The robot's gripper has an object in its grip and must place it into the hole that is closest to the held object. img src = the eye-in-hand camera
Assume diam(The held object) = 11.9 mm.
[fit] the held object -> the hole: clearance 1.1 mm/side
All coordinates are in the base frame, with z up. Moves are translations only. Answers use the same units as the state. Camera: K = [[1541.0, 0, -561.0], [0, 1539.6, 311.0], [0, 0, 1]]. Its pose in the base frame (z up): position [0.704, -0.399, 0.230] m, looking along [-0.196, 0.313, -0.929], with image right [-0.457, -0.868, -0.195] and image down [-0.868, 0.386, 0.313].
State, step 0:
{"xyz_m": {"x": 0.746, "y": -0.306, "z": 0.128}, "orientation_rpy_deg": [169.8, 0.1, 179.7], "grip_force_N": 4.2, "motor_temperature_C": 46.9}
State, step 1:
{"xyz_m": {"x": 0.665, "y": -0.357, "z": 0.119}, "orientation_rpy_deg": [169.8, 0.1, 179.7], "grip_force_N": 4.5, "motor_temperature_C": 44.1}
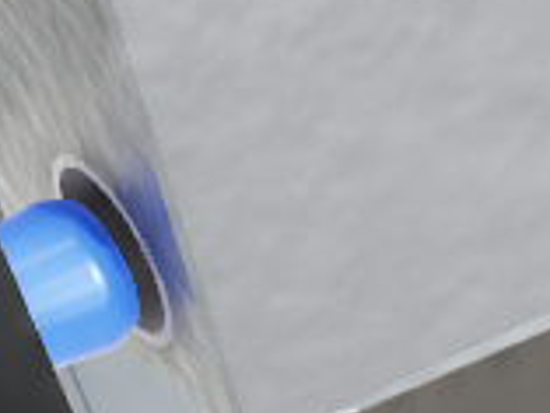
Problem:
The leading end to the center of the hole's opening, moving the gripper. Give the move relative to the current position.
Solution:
{"x": -0.001, "y": -0.001, "z": -0.003}
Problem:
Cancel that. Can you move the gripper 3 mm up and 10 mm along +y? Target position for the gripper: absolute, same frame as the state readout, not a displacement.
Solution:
{"x": 0.665, "y": -0.347, "z": 0.122}
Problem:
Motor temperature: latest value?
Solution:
44.1 C
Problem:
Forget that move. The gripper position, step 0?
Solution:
{"x": 0.746, "y": -0.306, "z": 0.128}
